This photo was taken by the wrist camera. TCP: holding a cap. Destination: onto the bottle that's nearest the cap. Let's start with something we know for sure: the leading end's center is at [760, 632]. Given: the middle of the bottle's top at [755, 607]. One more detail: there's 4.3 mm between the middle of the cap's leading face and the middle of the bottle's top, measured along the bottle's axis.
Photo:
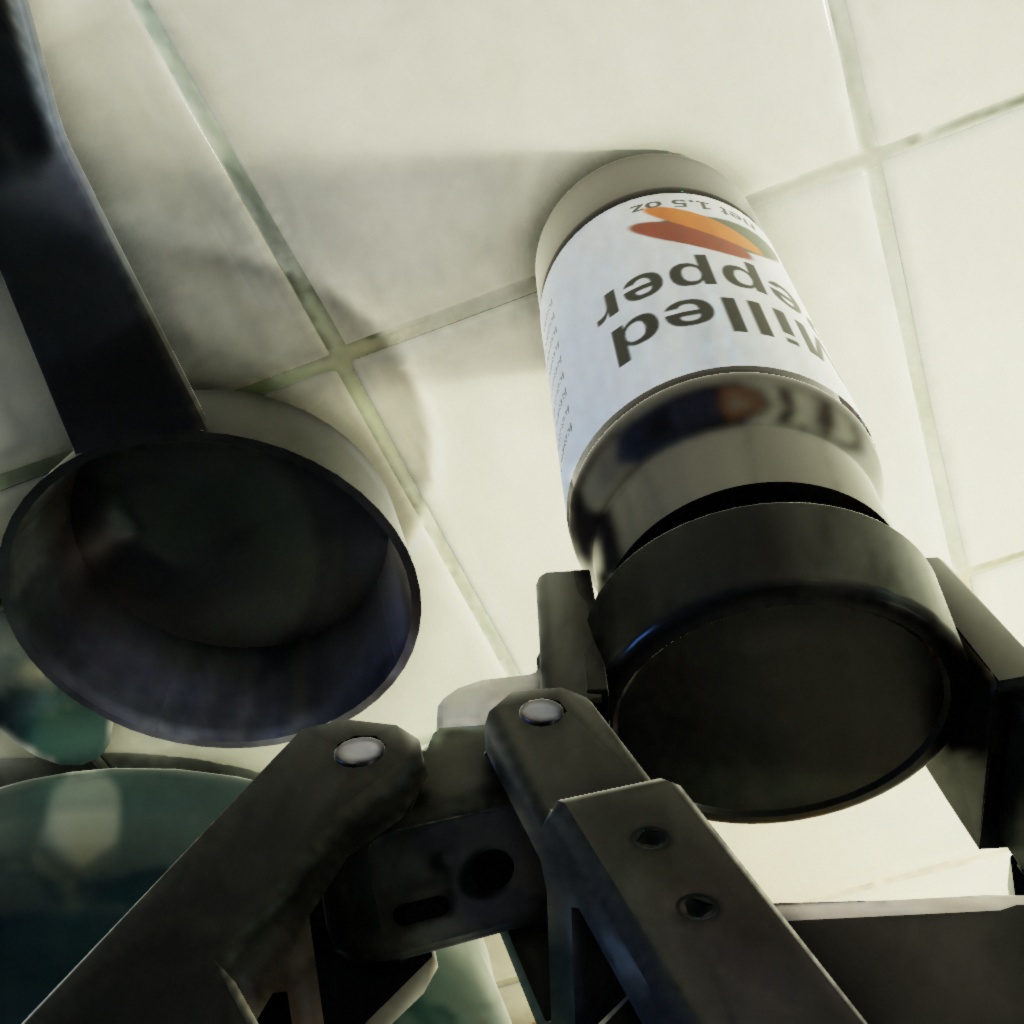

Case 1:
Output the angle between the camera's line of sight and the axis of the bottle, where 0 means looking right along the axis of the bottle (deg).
43
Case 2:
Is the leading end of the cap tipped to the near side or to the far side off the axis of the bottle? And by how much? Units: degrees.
4° to the near side
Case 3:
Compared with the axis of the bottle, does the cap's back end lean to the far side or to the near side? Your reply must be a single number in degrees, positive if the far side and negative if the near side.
4
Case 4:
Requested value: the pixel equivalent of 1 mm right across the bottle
7.9
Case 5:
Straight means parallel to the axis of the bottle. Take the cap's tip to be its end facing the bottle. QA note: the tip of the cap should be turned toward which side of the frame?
Left
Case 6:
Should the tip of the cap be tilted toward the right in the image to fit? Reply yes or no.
no
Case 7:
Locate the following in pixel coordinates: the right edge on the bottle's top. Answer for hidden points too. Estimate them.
[909, 562]
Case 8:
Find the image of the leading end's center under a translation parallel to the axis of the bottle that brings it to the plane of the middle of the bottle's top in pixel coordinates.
[753, 610]
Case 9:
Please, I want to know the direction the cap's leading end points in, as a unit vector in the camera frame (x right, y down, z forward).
[-0.01, -0.67, 0.75]
